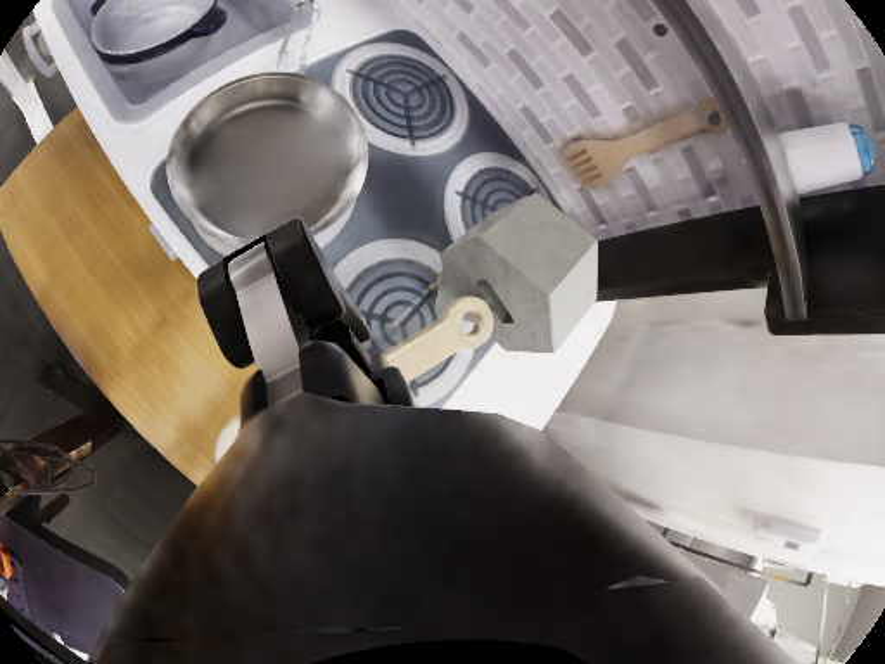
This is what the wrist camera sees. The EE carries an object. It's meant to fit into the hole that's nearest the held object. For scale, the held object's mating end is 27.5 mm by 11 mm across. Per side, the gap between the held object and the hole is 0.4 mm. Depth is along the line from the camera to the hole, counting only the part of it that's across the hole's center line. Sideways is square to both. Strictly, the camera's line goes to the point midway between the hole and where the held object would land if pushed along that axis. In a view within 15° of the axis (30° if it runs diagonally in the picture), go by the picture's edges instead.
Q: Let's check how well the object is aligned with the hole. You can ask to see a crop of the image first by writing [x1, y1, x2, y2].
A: [370, 230, 570, 430]
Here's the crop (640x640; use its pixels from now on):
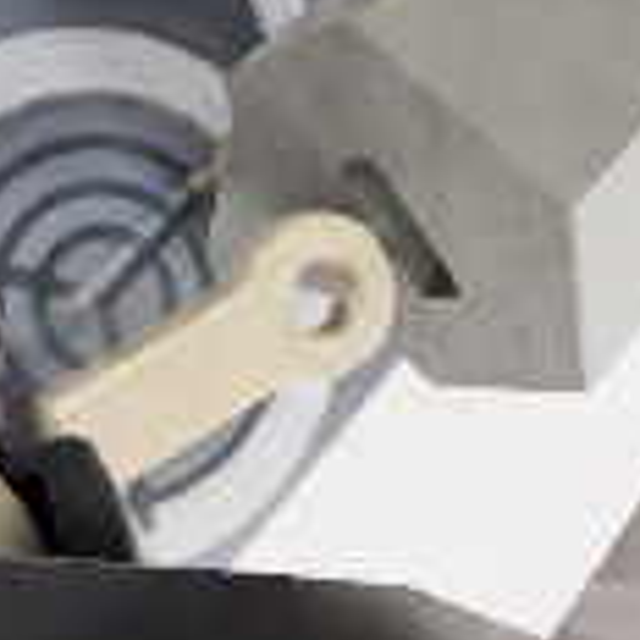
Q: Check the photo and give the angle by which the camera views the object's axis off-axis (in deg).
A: 62 degrees
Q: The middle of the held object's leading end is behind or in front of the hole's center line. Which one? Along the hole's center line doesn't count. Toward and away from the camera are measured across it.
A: behind
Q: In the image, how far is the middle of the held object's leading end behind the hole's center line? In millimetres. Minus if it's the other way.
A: 9.6
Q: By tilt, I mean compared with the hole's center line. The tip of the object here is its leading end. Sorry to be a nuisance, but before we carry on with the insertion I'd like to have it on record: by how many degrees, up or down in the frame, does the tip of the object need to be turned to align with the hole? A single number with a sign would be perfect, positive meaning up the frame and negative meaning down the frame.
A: +12°
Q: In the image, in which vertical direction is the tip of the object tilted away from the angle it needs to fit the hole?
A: Down
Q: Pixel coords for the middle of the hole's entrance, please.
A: (399, 231)
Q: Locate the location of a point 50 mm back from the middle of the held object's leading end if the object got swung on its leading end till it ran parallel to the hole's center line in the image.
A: (171, 458)
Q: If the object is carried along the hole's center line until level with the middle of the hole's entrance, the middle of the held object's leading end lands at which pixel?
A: (381, 252)
